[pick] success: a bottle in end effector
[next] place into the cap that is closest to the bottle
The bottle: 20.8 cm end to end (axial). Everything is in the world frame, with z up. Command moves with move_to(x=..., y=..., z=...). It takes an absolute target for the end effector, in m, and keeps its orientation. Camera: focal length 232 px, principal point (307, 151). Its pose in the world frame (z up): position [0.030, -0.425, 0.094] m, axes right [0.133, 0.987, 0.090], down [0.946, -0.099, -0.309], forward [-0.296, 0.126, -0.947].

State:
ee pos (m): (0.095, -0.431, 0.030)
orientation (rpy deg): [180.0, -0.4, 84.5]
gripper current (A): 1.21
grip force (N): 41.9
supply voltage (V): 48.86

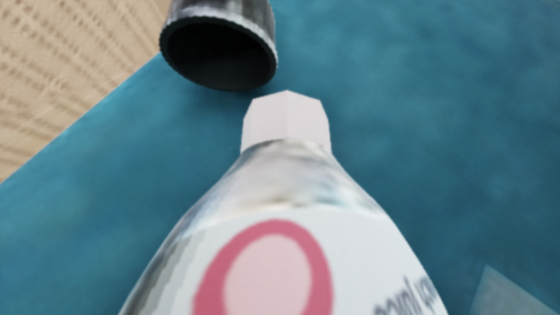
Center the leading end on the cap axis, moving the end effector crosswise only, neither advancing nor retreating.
move_to(x=0.093, y=-0.450, z=0.040)
